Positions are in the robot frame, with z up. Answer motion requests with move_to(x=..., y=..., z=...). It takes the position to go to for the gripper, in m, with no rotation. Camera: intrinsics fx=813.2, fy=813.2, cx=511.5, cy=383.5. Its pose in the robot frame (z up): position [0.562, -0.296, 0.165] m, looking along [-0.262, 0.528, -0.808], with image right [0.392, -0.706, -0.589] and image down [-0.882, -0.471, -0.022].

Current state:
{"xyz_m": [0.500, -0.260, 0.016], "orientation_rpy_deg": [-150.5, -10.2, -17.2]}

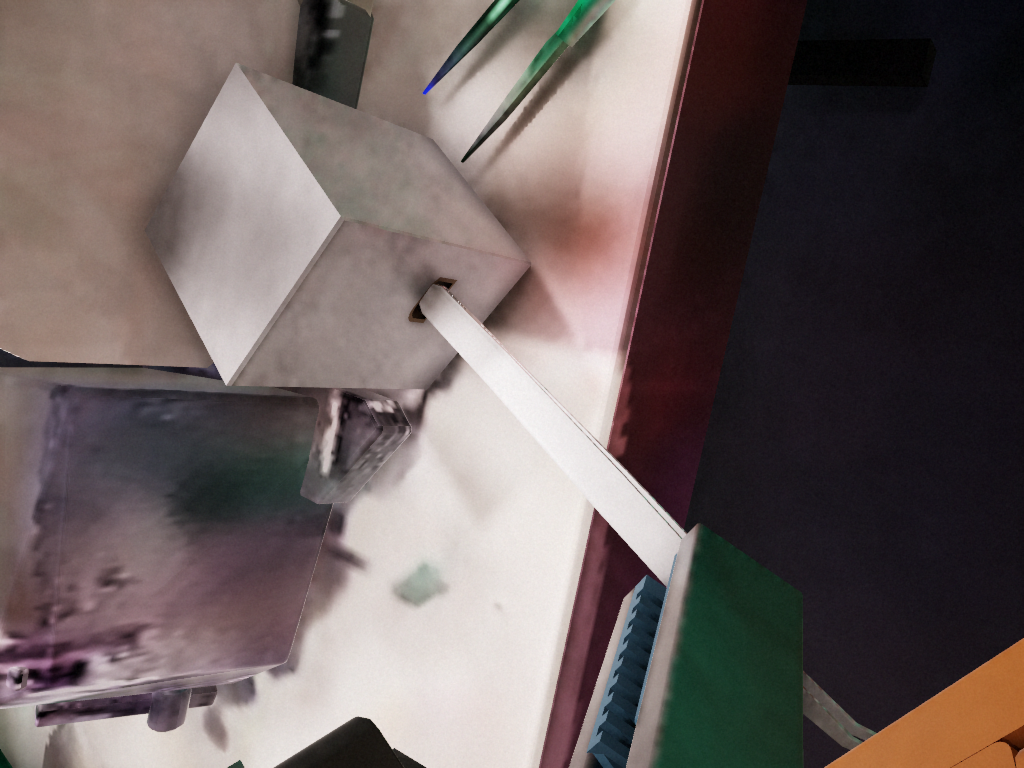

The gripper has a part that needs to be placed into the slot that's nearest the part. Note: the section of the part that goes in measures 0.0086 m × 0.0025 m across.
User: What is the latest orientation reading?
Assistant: [-150.5, -10.2, -17.2]

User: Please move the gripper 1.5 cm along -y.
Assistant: move_to(x=0.500, y=-0.275, z=0.016)
